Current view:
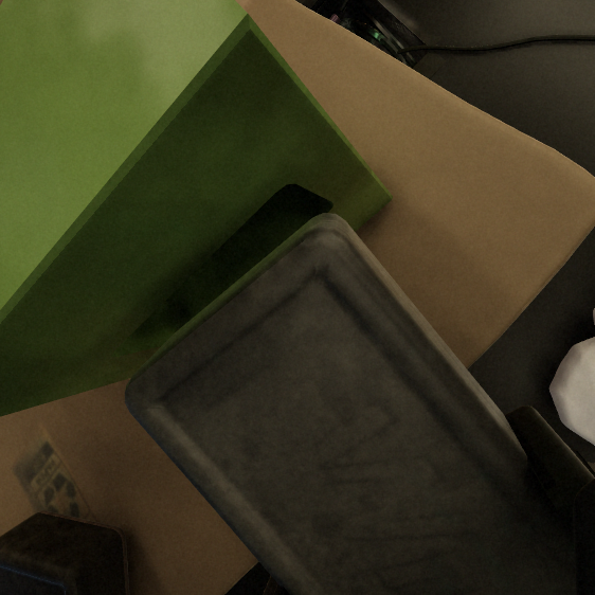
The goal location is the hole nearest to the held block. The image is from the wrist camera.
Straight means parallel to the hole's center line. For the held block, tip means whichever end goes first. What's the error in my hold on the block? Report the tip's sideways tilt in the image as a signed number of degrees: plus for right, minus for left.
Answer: -5°

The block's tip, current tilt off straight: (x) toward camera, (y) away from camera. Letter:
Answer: x

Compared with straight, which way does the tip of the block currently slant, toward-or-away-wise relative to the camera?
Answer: Toward the camera

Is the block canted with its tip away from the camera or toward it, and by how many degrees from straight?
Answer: Tip toward the camera, 21°

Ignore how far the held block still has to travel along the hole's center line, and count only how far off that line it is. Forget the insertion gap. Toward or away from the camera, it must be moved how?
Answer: Away from the camera

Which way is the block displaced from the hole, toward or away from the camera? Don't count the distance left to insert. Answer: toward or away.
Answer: toward

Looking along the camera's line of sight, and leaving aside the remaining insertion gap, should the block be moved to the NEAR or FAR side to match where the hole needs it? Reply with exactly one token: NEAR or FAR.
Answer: FAR

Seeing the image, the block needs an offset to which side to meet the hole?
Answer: The right

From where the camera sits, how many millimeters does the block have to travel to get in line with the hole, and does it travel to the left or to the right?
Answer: 1 mm, to the right

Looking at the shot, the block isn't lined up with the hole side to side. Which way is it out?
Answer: Left
